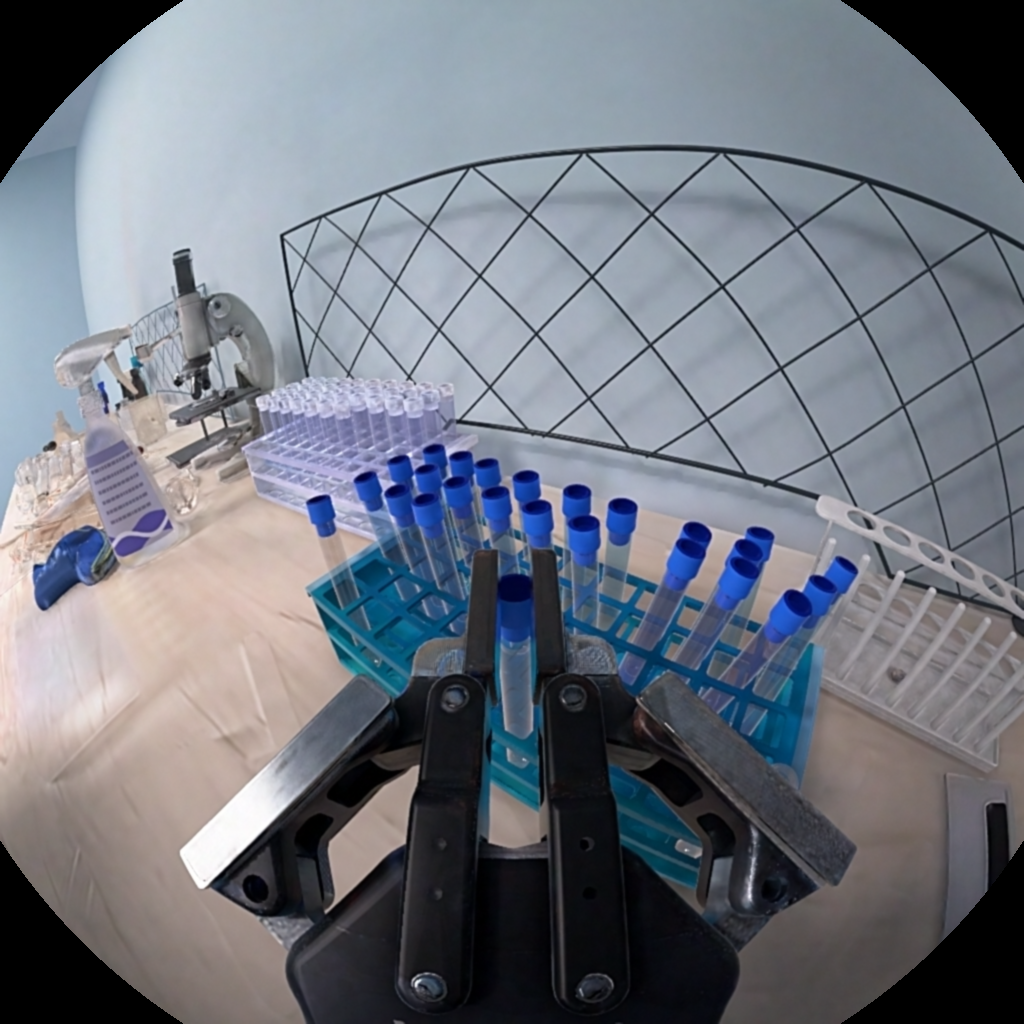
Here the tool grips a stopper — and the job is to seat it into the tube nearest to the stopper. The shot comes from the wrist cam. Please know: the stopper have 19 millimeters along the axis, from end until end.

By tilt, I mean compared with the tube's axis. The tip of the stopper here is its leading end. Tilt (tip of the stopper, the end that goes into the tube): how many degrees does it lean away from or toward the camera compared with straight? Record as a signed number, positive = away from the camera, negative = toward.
-3°
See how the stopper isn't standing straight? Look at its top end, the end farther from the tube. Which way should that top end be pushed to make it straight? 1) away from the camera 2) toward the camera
2
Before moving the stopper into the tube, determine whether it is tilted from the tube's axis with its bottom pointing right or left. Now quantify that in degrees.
1° left
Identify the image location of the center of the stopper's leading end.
(515, 632)
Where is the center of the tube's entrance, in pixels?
(515, 638)
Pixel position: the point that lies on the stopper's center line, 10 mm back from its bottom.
(515, 609)
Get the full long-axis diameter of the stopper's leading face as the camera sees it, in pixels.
32
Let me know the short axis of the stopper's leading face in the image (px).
22
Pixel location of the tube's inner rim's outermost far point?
(515, 626)
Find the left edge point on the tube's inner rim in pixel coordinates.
(500, 638)
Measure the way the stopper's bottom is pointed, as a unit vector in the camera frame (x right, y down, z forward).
[0.02, 0.87, 0.49]
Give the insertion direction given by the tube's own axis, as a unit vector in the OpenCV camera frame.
[0.03, 0.84, 0.54]
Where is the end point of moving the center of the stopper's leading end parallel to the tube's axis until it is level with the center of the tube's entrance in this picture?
(516, 638)
